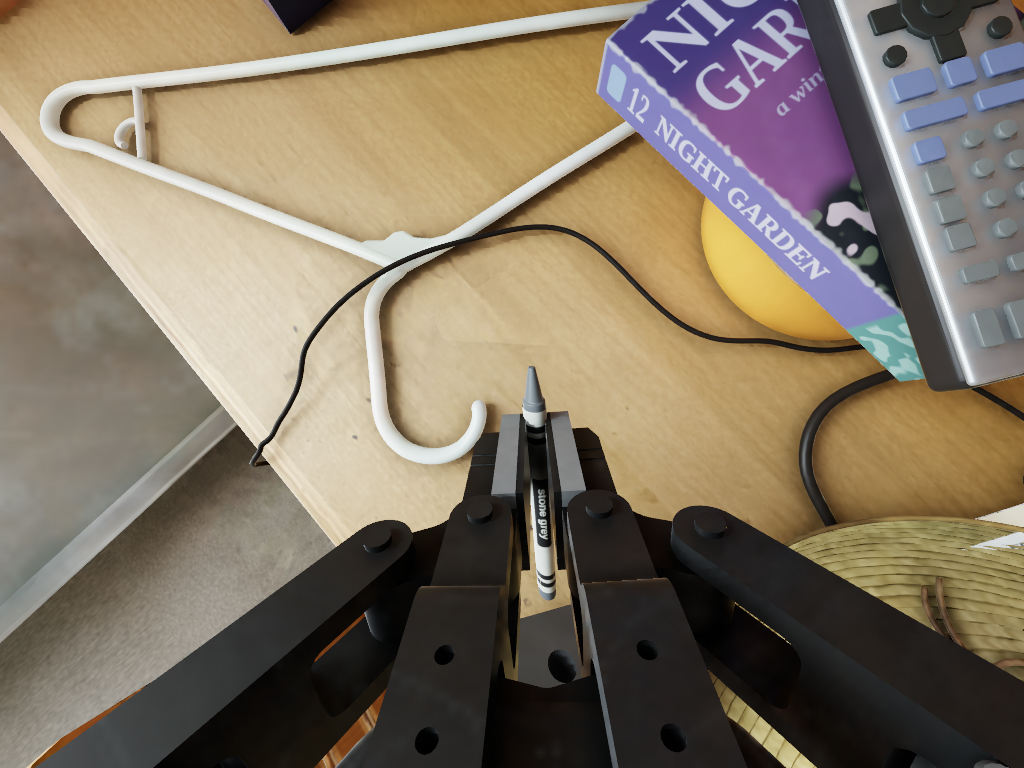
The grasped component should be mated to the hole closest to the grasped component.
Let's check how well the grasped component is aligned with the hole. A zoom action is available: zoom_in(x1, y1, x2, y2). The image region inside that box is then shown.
zoom_in(490, 490, 700, 700)
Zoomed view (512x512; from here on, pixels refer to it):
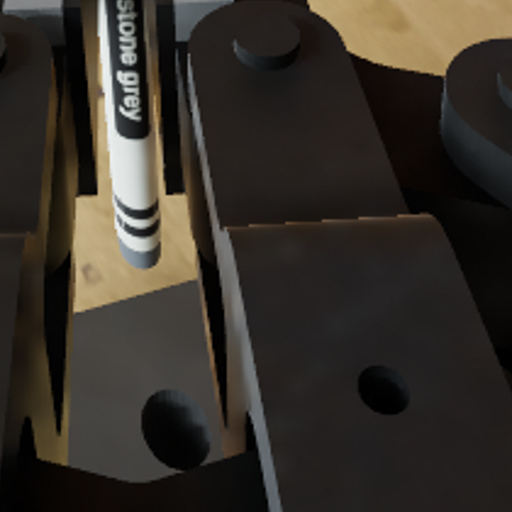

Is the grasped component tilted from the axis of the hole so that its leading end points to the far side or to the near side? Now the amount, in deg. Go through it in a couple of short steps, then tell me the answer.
If it were straight, the grasped component would be seen about 42° from end-on
It's seen about 36° from end-on
Its back end leans 42 - 36 = 6° to the near side, so its leading end points to the far side
Answer: Far side, 6°

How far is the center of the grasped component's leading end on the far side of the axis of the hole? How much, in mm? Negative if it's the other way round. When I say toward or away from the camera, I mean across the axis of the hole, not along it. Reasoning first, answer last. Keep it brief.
Leading end at [139, 249], hole at [175, 428]
Gap along the axis ≈ 24.7 mm
Pushed straight in, it lands at [148, 370]
Its miss has a component of 59.2 px to the far side
Scale that way ≈ 6.38 px/mm
Offset = 59.2 / 6.38 = 9.3 mm
Answer: 9.3

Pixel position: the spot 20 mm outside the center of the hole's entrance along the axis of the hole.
[169, 328]

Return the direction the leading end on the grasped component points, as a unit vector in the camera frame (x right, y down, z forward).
[0.09, 0.88, 0.47]

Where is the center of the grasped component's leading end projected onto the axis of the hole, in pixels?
[168, 304]
